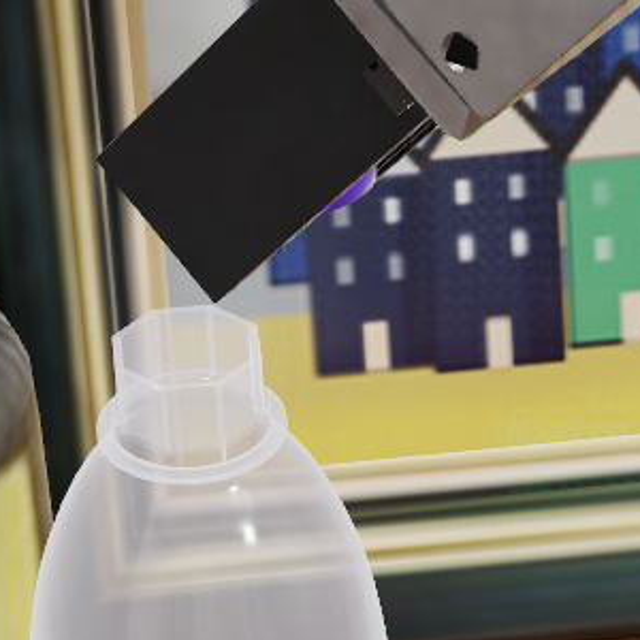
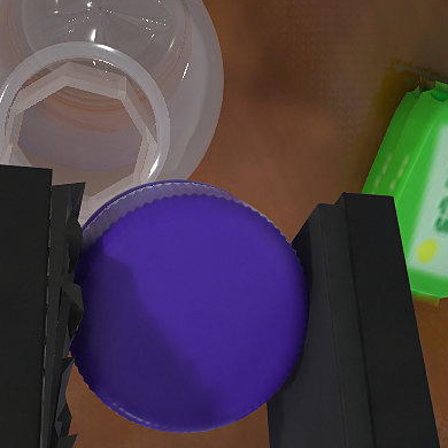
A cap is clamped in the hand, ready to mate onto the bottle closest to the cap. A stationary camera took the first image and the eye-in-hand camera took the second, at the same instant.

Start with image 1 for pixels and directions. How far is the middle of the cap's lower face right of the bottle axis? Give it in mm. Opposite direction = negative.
+17

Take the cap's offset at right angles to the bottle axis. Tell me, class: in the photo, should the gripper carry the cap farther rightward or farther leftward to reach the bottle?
It should carry it farther leftward.

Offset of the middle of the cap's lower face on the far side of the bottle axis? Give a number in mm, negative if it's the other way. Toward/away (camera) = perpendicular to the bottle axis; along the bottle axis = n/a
+6

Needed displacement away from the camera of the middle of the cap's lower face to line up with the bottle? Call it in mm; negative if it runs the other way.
-6

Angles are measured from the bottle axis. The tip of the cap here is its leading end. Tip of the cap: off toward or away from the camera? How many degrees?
Toward, 10°

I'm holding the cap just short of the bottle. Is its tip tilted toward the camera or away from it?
Toward the camera.

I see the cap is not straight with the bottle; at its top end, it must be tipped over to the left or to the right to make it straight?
It must be tipped to the right.
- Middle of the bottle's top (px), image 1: (186, 346)
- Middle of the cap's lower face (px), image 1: (282, 188)
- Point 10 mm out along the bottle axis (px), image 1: (182, 293)
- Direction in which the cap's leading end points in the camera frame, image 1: [0.15, 0.90, 0.40]
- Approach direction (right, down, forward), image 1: [0.04, 0.83, 0.55]
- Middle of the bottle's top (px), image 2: (77, 155)
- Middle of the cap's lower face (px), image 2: (170, 287)
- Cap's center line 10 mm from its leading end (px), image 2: (184, 306)
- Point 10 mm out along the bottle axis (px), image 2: (75, 173)
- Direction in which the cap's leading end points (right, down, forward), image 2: [-0.18, -0.21, 0.96]
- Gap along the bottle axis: 24 mm
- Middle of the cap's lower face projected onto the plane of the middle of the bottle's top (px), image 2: (161, 226)
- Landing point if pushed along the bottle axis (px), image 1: (289, 319)
